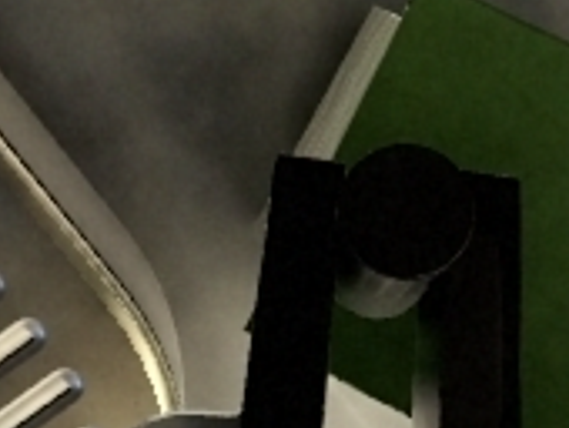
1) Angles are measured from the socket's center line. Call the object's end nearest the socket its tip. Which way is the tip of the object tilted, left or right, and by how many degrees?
Left, 4 degrees

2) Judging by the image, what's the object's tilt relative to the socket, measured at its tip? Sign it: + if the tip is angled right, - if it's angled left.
-4°

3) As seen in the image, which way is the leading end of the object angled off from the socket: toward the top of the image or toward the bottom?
bottom

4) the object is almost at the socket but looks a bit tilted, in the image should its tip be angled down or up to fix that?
its tip should be angled up.

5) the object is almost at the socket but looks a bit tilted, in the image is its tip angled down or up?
its tip is angled down.
